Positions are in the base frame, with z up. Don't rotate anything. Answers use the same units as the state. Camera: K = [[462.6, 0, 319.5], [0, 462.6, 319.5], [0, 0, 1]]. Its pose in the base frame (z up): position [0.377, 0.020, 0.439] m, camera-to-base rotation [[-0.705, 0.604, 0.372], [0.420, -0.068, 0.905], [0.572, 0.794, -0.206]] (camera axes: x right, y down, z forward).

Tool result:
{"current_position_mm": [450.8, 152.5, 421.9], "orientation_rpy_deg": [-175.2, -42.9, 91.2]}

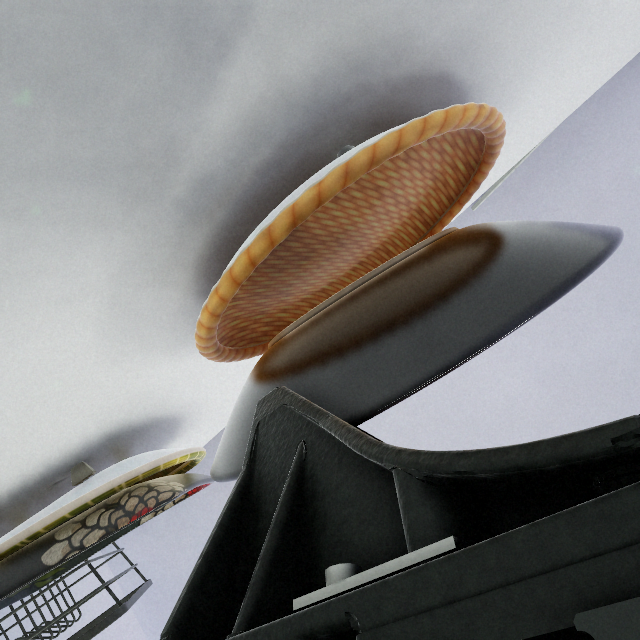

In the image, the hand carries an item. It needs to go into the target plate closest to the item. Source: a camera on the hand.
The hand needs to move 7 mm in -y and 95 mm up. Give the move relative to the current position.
[0.0, -7.0, 95.0]
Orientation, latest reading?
[-175.2, -42.9, 91.2]
